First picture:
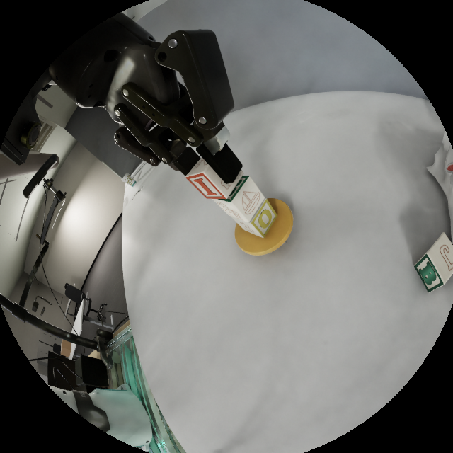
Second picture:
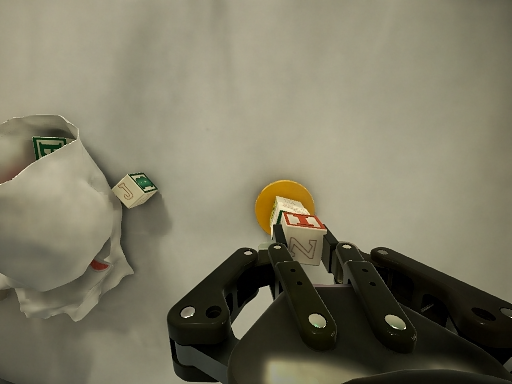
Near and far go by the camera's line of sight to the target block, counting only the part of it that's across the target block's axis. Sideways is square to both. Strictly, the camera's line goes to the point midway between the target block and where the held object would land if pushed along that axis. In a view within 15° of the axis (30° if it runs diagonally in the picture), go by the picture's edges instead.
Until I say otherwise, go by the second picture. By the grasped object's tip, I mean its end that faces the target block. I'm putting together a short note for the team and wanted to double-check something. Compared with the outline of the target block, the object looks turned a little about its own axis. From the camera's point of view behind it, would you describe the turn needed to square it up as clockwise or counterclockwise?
Clockwise
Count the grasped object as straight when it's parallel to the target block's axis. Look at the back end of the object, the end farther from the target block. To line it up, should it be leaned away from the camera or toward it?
Toward it
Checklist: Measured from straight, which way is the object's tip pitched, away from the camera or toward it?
The tip is pitched 3° toward the camera.
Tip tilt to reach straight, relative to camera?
3° away from the camera.
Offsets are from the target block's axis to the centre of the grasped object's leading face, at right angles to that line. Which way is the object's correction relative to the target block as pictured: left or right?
Left
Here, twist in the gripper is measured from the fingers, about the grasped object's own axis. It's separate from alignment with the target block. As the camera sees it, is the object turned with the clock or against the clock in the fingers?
with
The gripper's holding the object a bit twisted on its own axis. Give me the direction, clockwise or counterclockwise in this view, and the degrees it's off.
Clockwise, 8°
